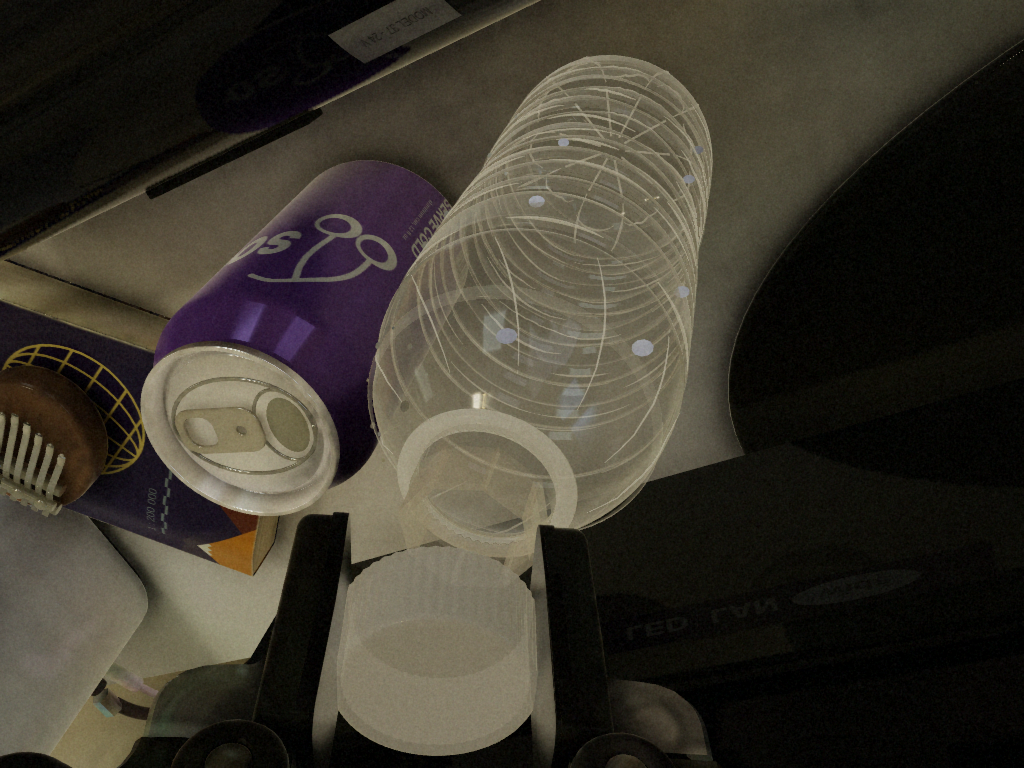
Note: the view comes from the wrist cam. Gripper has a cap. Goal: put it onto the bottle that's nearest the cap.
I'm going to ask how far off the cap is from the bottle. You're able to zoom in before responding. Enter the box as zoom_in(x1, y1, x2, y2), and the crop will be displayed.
zoom_in(230, 370, 570, 710)
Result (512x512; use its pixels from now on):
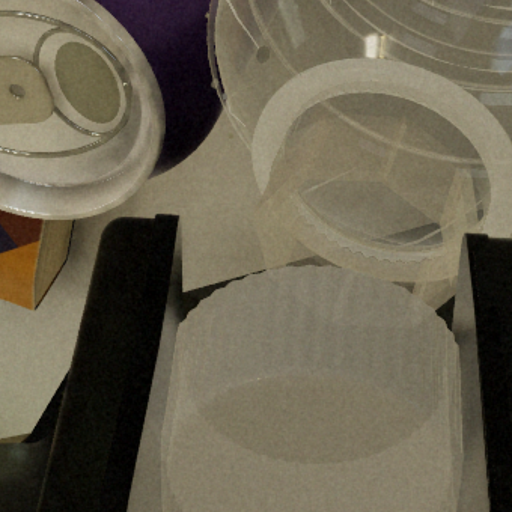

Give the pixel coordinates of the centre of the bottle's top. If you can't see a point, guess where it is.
(358, 251)

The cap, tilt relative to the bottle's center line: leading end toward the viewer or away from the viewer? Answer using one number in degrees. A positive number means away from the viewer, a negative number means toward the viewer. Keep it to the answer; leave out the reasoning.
+4

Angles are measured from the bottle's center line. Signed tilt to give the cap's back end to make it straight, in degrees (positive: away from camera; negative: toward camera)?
+4°

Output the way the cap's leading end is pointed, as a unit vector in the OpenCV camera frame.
[-0.02, -0.54, 0.84]

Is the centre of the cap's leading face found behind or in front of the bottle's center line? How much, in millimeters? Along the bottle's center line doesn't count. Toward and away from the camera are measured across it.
0.1 mm in front

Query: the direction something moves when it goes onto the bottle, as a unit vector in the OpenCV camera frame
[0.21, -0.54, 0.82]

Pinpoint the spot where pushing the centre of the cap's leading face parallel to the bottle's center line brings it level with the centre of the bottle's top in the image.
(361, 251)

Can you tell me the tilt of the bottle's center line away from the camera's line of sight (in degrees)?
45

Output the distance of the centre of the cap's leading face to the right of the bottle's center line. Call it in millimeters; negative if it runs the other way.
+0.3

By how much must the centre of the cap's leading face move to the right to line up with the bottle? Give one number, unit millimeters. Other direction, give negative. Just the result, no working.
-0.3

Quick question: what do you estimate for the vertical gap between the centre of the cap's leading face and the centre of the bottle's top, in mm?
18.2
